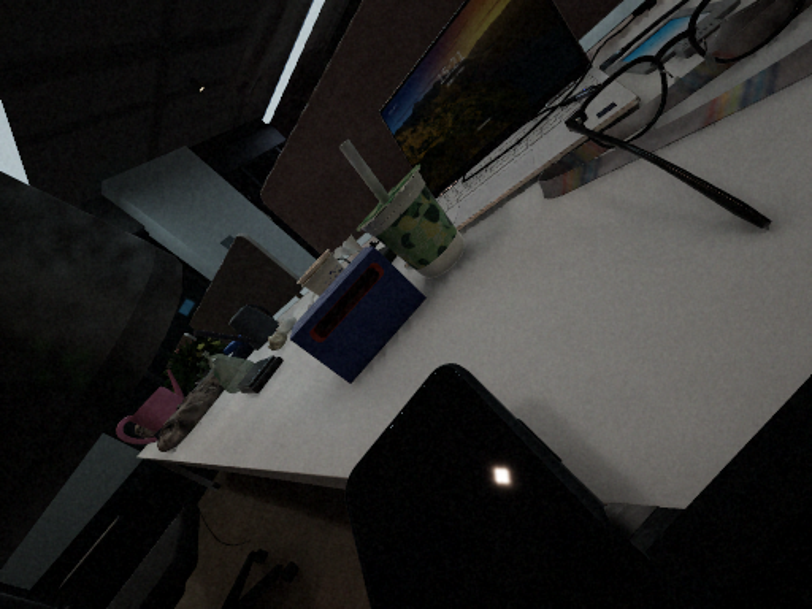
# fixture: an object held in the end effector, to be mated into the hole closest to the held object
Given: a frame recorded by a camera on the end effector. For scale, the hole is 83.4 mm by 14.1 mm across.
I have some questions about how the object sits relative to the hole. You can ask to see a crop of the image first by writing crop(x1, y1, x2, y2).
crop(190, 159, 640, 609)
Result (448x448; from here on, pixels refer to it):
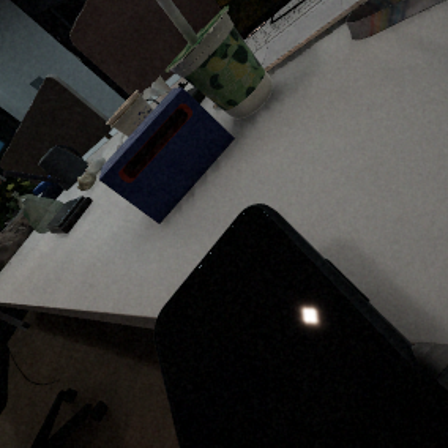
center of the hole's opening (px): (156, 143)
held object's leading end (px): (206, 261)
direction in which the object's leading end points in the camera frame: [-0.39, -0.37, 0.84]
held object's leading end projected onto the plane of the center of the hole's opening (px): (162, 170)
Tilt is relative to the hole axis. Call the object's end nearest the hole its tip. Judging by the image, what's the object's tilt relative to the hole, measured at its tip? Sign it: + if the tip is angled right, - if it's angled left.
-7°
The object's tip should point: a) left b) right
b
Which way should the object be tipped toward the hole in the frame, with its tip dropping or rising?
dropping
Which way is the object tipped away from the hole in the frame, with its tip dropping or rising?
rising
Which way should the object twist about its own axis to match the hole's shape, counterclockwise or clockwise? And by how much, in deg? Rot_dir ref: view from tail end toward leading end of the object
clockwise, 6°
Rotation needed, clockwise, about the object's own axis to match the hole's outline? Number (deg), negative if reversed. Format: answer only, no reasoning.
6
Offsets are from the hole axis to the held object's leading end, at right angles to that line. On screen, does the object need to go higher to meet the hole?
Yes
